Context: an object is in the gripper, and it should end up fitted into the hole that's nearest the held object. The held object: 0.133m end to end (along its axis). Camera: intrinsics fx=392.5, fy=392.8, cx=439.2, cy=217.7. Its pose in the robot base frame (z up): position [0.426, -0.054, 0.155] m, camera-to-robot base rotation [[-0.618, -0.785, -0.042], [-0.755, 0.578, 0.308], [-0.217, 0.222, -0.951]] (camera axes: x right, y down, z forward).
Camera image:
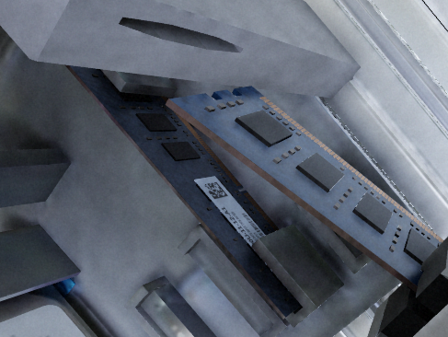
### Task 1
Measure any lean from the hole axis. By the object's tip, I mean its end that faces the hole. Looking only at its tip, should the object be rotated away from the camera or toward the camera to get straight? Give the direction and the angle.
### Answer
Away from the camera, 9°
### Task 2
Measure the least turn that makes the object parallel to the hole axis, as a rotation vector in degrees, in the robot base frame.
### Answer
[-1, 13, -6]
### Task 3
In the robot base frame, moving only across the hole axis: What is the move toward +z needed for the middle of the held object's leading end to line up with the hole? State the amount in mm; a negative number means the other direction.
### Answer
-1.2
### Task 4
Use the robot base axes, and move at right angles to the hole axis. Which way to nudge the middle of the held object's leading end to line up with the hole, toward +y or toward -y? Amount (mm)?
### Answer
3.7 mm -y
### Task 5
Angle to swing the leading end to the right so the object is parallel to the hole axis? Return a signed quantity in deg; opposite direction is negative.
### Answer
12
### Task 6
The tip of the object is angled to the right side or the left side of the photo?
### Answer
It is angled to the left side.
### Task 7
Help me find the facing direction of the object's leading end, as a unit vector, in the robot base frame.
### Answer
[0.96, 0.15, 0.23]
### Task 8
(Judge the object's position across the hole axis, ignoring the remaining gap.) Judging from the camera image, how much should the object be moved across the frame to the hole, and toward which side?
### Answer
3.8 mm toward the right
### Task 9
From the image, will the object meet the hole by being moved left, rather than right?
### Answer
No
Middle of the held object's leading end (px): (215, 93)
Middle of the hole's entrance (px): (191, 38)
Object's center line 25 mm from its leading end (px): (311, 168)
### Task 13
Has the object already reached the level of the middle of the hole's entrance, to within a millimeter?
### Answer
No
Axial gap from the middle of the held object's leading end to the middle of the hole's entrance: 12.1 mm
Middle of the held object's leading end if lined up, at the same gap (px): (229, 81)
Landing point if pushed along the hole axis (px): (177, 50)
